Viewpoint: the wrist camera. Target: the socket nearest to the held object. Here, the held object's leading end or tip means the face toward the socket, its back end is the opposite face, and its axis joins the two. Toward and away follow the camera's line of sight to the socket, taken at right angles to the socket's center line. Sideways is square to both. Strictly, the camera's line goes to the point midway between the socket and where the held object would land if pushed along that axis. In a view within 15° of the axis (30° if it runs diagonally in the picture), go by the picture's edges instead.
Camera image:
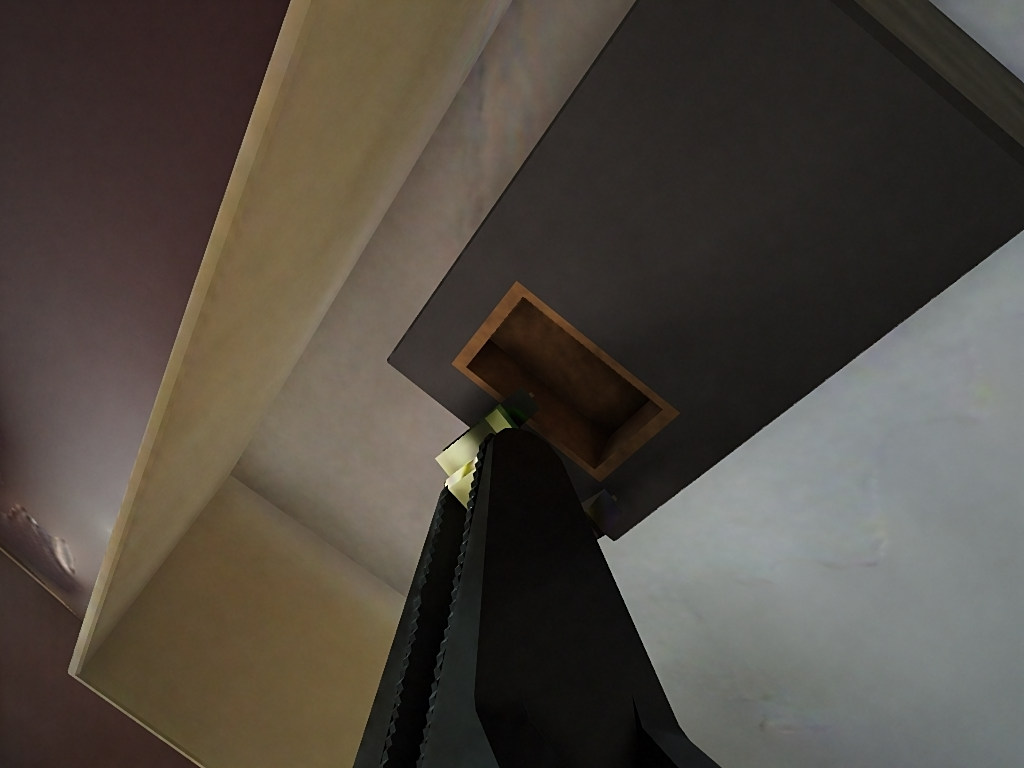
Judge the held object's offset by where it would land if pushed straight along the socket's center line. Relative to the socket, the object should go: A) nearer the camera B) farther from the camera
A
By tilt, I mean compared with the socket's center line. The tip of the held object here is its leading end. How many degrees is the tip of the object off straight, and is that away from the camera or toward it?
3°, away from the camera
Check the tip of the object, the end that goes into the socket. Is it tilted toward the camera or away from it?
Away from it
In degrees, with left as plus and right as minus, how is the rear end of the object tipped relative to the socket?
+11°
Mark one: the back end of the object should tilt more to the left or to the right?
right
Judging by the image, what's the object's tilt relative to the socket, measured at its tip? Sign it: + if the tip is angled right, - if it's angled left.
11°
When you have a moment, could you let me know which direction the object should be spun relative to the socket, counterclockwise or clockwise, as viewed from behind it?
Counterclockwise
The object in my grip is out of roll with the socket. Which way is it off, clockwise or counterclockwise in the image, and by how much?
Clockwise, by 7°.
